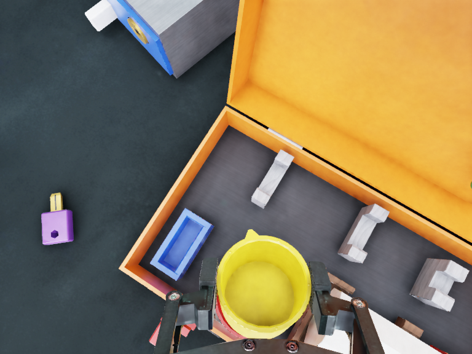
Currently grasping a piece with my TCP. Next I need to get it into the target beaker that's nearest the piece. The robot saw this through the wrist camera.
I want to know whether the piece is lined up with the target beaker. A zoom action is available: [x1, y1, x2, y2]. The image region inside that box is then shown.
[170, 174, 350, 354]
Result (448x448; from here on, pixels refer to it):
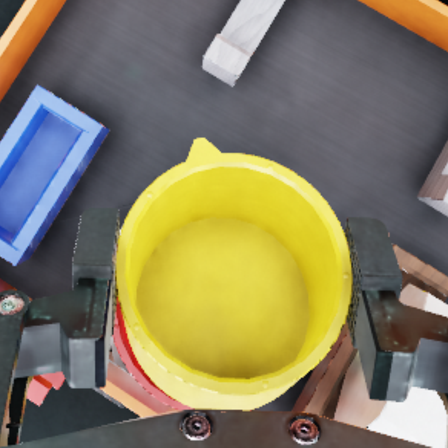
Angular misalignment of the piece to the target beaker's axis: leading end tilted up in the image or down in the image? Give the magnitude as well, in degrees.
19° down
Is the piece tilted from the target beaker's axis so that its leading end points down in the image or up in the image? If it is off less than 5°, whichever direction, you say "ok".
down
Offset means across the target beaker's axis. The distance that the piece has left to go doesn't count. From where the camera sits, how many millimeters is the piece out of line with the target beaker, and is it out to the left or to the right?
1.6 mm, to the right
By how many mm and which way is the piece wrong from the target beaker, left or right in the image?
1.6 mm right
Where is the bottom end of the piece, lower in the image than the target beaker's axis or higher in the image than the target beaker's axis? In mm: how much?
2.6 mm higher
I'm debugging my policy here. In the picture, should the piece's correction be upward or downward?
Downward
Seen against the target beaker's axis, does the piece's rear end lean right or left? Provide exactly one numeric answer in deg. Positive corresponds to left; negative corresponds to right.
-1
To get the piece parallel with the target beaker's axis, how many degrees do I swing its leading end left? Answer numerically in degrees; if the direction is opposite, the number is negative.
-1
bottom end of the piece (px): (221, 305)
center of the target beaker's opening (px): (212, 305)
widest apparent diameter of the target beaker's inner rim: 199 px
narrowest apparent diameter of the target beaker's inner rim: 187 px
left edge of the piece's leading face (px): (124, 305)
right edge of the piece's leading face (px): (319, 306)
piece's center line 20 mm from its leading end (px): (226, 289)
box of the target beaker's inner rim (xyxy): [119, 207, 307, 405]
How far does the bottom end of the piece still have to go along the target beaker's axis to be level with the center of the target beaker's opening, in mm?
Can't tell exactly from nearly end-on: roughly 10 to 35 mm. A side view would help.
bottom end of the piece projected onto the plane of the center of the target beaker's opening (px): (218, 295)
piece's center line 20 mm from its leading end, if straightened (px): (225, 319)
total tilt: 19°
